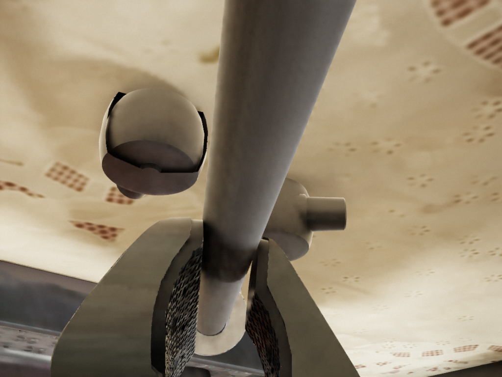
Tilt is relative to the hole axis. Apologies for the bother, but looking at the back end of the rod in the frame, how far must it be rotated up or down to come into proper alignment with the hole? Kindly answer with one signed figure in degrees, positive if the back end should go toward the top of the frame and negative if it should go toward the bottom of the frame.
-7°
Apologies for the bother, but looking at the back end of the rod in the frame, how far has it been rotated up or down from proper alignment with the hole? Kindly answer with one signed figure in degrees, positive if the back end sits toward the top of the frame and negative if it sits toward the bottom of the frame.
+7°
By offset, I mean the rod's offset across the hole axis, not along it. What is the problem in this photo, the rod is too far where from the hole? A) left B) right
A
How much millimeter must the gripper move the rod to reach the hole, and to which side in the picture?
1 mm to the right
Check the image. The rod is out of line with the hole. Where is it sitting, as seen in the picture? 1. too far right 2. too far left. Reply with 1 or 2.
2
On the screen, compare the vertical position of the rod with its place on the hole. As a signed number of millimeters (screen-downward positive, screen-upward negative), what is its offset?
+3 mm
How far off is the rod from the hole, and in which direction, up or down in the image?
3 mm down
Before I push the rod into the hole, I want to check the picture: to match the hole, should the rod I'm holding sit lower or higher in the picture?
higher
